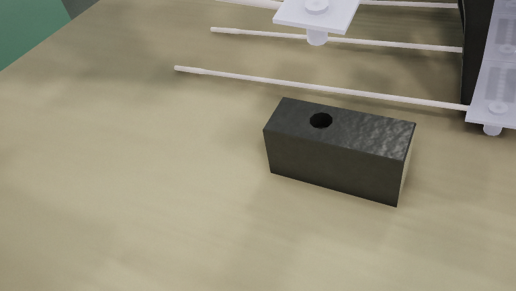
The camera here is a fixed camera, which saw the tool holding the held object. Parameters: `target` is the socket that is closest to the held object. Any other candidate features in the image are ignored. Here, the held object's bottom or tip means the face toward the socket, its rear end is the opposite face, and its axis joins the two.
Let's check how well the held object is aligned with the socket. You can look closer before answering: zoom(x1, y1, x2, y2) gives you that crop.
zoom(200, 0, 380, 180)
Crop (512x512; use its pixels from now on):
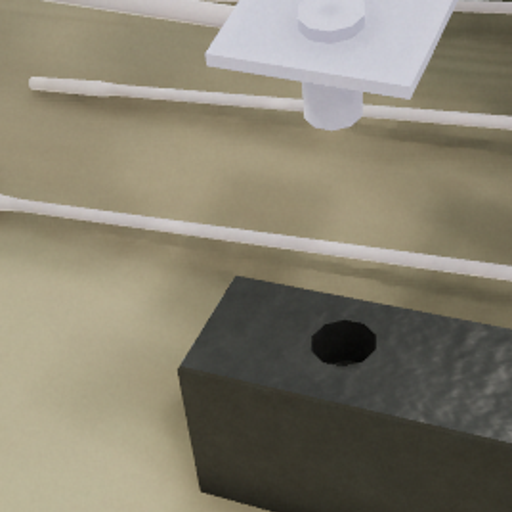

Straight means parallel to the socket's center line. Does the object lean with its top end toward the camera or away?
toward

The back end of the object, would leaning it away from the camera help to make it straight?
Yes

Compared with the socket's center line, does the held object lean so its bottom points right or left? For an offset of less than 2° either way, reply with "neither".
neither

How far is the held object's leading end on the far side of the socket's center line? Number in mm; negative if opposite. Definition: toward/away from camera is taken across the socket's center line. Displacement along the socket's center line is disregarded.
-0.3

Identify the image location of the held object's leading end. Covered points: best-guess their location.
(333, 111)

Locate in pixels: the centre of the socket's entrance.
(343, 342)

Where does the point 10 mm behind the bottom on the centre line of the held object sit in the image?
(331, 27)

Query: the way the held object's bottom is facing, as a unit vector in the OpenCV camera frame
[0.13, 0.60, 0.79]

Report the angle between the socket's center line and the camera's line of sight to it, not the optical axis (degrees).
46°

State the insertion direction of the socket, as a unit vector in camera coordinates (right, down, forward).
[0.14, 0.68, 0.72]

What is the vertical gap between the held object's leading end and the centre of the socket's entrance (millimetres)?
33.2 mm

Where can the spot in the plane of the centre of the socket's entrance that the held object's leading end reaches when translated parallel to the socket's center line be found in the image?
(343, 344)
